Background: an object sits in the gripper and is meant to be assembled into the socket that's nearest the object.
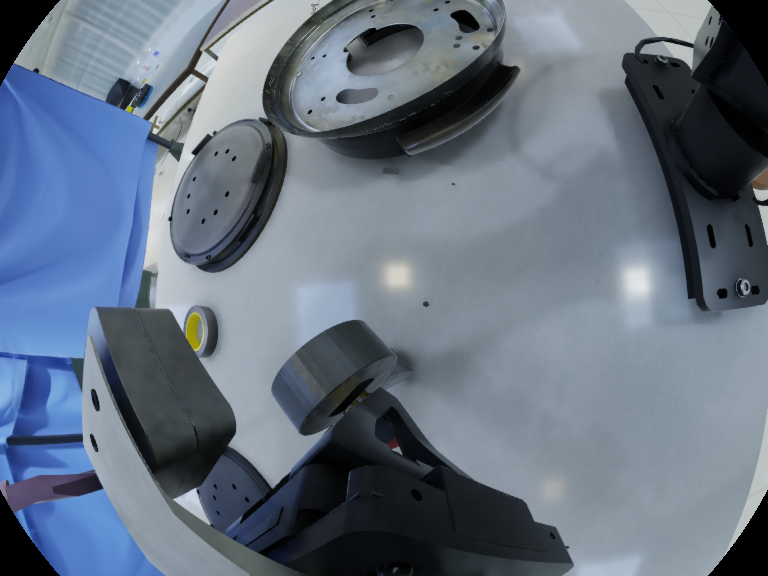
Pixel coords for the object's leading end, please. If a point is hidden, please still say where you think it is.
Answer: (353, 402)
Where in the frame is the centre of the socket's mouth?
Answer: (351, 398)
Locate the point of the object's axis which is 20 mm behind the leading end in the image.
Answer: (381, 430)
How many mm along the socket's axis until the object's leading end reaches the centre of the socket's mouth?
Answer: 1 mm
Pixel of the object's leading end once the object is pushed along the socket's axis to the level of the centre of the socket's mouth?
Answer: (351, 400)
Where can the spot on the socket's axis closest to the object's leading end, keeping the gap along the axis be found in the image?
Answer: (353, 400)
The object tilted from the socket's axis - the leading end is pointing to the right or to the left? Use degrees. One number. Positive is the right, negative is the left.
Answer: -3
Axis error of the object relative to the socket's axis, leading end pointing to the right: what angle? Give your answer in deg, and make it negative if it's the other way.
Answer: -3
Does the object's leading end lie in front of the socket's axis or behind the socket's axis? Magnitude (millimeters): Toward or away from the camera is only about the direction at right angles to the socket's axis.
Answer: Can't tell exactly from this view: probably between 3 mm in front and 8 mm behind. A closer look or another angle would help.
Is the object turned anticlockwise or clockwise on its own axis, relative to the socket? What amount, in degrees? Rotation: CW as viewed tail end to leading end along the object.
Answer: 8 deg anticlockwise
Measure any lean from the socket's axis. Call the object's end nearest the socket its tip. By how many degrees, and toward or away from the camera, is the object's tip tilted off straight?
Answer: 5 degrees, toward the camera.
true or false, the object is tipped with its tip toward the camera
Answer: true
